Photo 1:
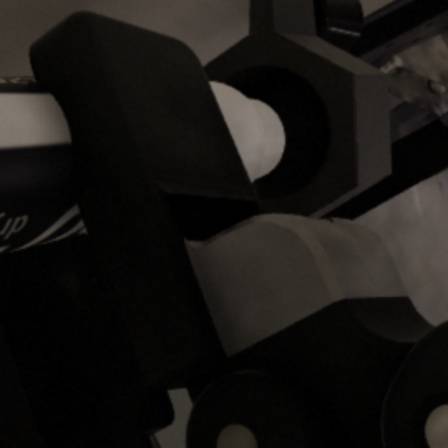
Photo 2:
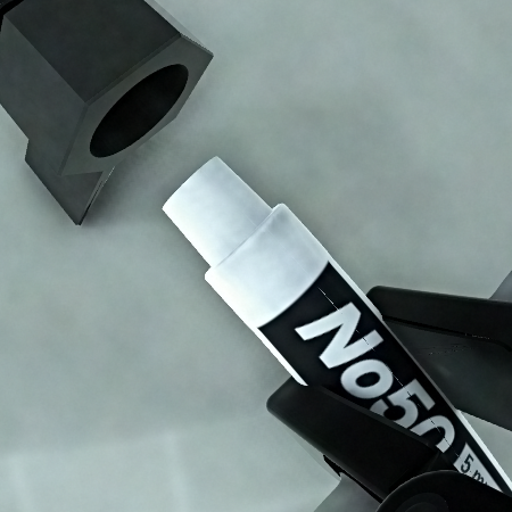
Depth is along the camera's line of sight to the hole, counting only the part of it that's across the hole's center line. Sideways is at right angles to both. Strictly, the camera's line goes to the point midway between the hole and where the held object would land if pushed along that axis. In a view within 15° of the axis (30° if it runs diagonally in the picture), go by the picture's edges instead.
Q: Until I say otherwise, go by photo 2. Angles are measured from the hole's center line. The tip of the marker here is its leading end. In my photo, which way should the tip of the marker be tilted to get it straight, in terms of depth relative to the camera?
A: Away from the camera
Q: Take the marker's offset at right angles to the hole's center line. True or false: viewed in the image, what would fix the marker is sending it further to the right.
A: True
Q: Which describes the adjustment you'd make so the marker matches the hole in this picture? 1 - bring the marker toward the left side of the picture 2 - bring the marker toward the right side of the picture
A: 2
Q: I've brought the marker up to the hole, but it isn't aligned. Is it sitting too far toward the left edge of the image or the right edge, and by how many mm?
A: The left edge, 2 mm
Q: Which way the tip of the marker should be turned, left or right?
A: It should be turned to the right.
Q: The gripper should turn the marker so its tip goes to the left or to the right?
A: So the tip goes to the right.
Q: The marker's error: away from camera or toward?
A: Toward the camera.
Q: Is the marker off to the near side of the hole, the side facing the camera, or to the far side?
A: near
